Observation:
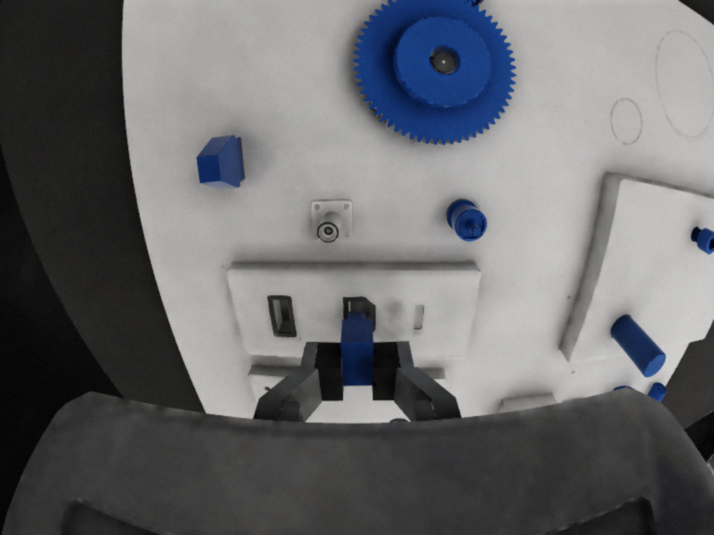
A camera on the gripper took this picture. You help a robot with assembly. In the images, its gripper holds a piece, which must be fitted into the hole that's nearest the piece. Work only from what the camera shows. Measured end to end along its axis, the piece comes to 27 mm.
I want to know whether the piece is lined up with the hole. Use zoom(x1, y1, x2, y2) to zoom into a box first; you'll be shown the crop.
zoom(300, 260, 420, 380)
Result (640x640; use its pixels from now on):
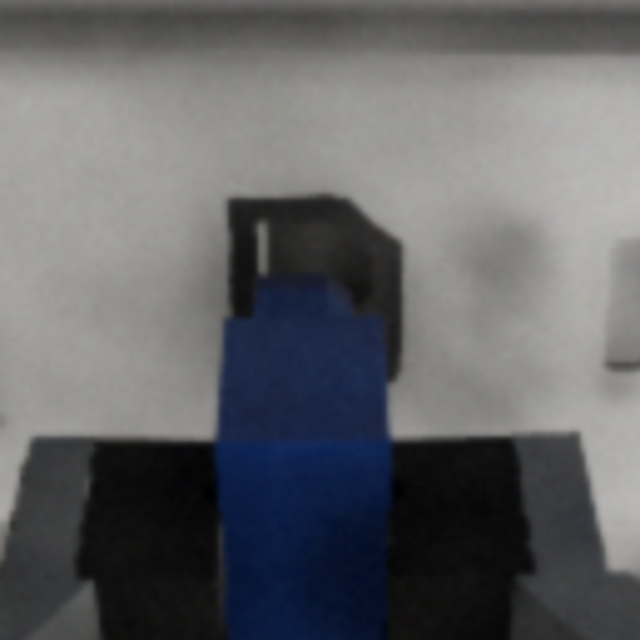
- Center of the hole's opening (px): (315, 312)
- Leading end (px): (306, 361)
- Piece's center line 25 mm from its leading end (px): (306, 545)
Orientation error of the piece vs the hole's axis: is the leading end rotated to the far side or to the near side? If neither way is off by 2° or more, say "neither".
Far side
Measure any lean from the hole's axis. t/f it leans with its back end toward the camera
true
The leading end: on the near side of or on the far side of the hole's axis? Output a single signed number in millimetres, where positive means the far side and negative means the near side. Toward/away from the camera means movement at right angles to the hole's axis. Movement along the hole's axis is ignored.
0
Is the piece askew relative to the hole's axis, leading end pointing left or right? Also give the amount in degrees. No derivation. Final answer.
Left, 2.1°
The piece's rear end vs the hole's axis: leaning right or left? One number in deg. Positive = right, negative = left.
2.1
